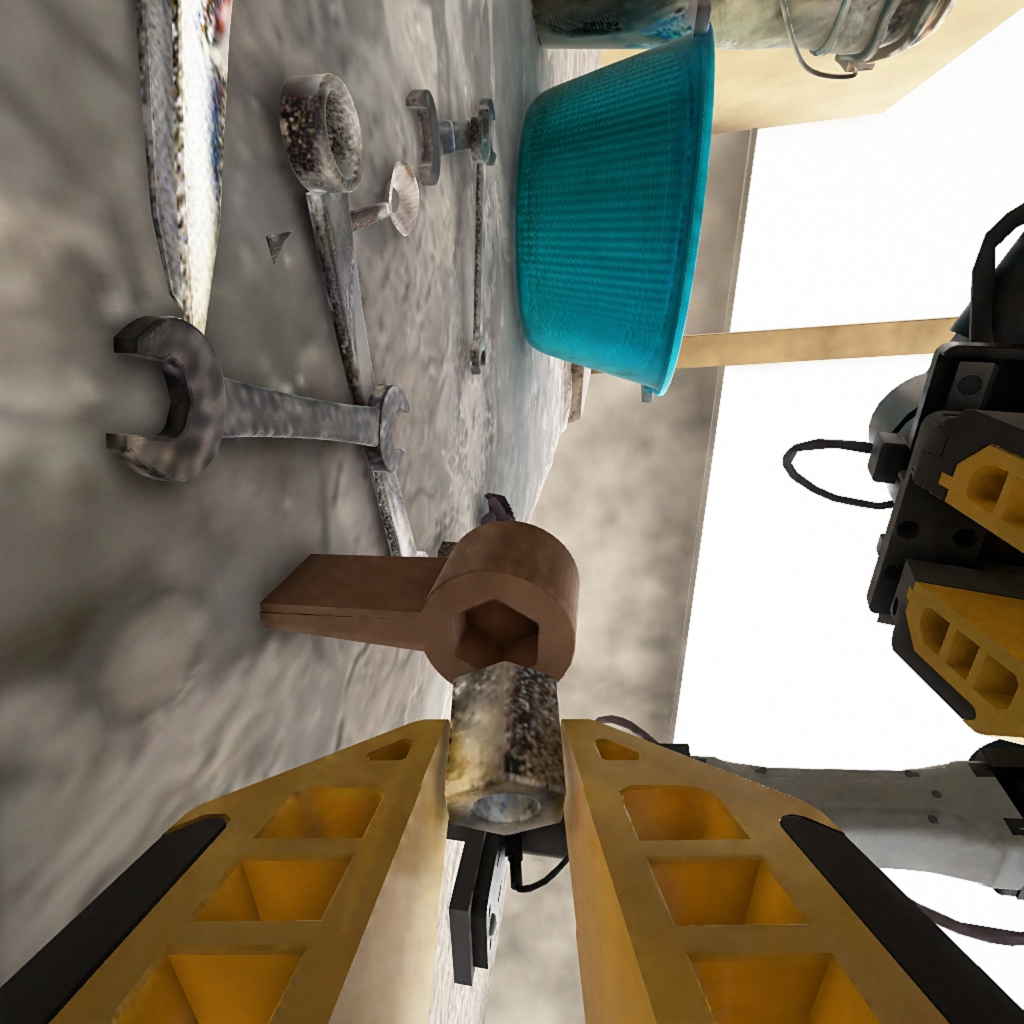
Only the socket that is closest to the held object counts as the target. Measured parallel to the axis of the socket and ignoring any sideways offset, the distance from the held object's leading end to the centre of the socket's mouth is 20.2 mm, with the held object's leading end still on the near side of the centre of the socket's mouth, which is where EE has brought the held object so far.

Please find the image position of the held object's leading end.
(505, 695)
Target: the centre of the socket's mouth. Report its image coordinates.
(495, 640)
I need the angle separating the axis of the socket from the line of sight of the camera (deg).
39
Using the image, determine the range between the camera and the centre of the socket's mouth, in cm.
11.9 cm
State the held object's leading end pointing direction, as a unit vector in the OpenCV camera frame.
[-0.01, -0.63, 0.77]
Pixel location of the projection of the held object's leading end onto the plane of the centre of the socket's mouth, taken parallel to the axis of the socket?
(520, 626)
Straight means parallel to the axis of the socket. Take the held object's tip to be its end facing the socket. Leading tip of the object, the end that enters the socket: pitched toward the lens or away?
Toward the lens
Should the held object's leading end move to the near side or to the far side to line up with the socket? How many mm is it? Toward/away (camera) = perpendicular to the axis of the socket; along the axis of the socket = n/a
5.2 mm to the far side
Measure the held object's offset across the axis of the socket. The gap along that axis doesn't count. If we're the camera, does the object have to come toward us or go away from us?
away from us
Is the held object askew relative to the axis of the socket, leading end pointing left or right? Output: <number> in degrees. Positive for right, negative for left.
-12
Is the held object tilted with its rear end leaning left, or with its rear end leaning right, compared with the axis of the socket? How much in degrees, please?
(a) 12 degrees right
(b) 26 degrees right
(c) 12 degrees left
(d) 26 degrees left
a
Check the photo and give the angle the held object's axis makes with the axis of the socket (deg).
18
